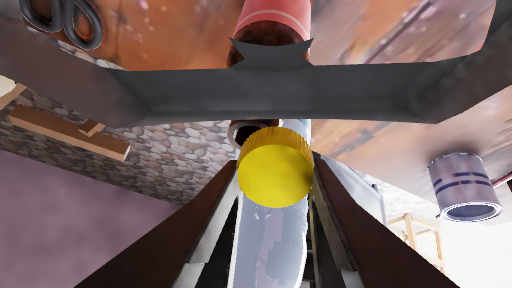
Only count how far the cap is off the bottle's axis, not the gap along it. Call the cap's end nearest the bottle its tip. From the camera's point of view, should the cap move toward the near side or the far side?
Toward the far side.
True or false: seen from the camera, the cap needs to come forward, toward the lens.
False
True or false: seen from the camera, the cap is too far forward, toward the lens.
True
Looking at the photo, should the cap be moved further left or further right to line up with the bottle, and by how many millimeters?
Further left, 11.5 mm
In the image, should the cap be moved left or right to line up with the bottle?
Left
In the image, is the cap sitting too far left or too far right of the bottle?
Right
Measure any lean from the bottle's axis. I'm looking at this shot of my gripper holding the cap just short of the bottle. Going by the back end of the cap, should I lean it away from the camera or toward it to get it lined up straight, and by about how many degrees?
Away from the camera, 26°
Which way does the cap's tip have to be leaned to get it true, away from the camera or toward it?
Toward
